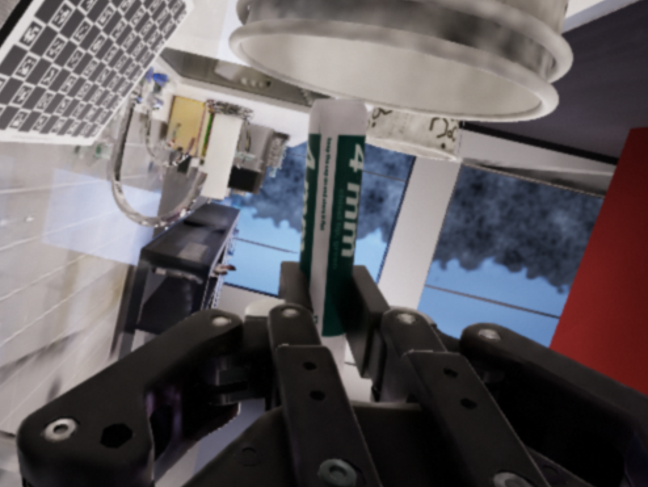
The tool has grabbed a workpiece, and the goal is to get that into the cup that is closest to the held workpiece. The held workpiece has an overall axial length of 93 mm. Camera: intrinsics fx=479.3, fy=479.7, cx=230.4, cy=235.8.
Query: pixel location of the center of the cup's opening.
(377,83)

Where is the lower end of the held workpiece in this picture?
(339,100)

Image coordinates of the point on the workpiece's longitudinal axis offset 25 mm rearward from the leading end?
(332,181)

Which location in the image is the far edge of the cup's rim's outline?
(368,104)

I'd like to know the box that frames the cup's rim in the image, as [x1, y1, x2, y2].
[237, 34, 541, 118]

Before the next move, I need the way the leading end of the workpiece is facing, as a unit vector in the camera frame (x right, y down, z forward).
[0.03, -0.97, -0.22]

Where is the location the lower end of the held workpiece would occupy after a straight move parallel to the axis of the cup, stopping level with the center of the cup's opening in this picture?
(344,80)

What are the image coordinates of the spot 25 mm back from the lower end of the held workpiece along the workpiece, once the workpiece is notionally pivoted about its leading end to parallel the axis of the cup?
(318,179)

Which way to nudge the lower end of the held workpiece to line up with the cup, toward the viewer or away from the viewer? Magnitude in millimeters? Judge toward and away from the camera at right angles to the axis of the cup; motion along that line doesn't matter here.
5.5 mm toward

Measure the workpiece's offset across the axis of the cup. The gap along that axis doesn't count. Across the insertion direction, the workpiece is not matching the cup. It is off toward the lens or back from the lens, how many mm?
Back from the lens, 5.5 mm.

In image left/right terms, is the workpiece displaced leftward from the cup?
Yes

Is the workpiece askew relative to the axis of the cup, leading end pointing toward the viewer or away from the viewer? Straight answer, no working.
Toward
